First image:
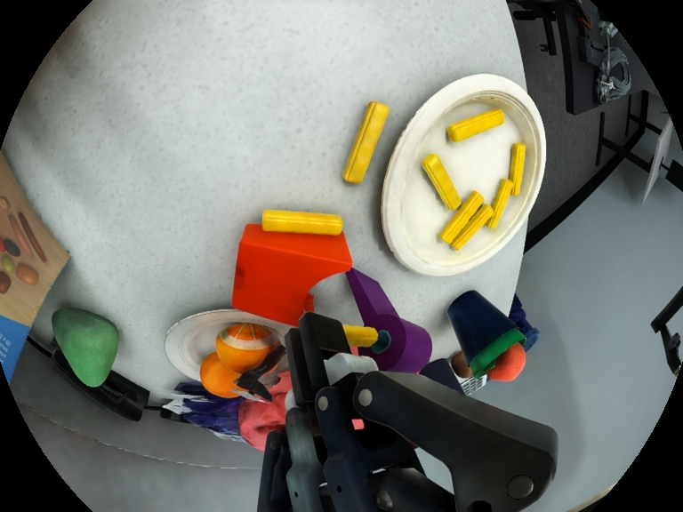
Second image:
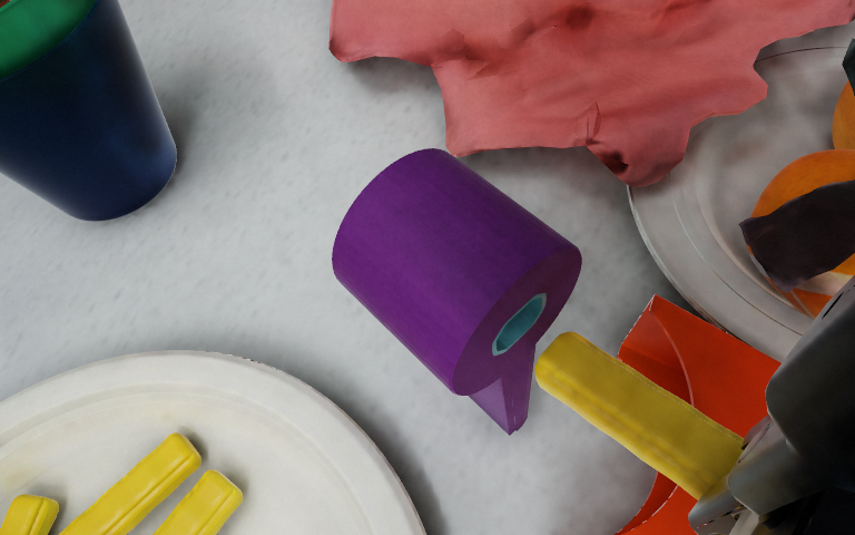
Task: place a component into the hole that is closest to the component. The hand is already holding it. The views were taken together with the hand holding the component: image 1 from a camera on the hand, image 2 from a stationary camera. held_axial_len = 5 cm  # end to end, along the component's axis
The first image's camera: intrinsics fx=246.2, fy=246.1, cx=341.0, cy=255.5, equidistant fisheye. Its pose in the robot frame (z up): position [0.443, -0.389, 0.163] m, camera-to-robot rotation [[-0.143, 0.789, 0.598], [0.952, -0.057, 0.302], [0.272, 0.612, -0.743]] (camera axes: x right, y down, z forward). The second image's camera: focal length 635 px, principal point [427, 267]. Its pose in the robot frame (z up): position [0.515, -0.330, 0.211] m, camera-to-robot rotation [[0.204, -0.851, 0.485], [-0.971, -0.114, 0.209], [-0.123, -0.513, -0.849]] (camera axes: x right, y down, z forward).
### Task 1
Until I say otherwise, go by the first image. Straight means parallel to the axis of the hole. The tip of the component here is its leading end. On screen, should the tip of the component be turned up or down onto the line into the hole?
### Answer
down

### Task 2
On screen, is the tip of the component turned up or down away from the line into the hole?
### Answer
up

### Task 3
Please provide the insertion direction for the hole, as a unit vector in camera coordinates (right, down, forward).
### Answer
[0.69, 0.41, 0.59]

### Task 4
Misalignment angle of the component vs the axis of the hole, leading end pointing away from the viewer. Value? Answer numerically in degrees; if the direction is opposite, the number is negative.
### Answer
4

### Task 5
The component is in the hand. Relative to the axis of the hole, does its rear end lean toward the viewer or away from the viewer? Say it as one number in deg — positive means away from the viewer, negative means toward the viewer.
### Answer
-4

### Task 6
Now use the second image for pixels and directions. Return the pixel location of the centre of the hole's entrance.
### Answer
[519, 324]

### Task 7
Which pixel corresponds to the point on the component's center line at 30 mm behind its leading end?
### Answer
[683, 444]

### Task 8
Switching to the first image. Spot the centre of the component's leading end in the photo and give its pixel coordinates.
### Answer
[371, 337]

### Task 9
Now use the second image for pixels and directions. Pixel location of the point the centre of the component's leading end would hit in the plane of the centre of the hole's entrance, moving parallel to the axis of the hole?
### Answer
[520, 328]

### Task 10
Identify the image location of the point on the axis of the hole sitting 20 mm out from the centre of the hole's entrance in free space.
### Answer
[596, 389]

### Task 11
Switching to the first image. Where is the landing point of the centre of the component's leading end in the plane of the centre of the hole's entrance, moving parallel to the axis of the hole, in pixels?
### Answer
[378, 339]

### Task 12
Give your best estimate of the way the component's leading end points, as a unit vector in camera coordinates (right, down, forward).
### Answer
[0.68, 0.27, 0.68]

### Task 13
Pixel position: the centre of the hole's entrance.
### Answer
[380, 342]

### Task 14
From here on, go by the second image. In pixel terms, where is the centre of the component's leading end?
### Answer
[549, 353]

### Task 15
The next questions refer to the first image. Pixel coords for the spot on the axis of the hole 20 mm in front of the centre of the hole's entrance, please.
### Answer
[360, 336]

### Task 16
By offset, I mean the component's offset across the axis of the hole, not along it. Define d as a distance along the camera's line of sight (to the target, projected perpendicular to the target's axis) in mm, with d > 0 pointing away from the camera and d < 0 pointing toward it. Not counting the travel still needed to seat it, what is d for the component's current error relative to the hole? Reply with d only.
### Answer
1.8

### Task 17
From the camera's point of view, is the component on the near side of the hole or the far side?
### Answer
The far side.
